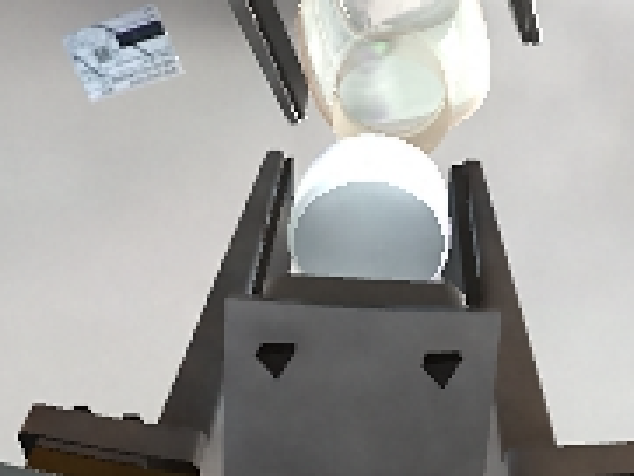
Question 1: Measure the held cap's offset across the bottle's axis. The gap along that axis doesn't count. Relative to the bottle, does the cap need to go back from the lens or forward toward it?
Forward toward the lens, 13 mm.
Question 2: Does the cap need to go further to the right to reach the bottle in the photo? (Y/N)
Y
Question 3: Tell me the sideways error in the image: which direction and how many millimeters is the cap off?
Left, 4 mm
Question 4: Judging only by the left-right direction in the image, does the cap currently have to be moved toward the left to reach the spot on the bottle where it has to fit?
No
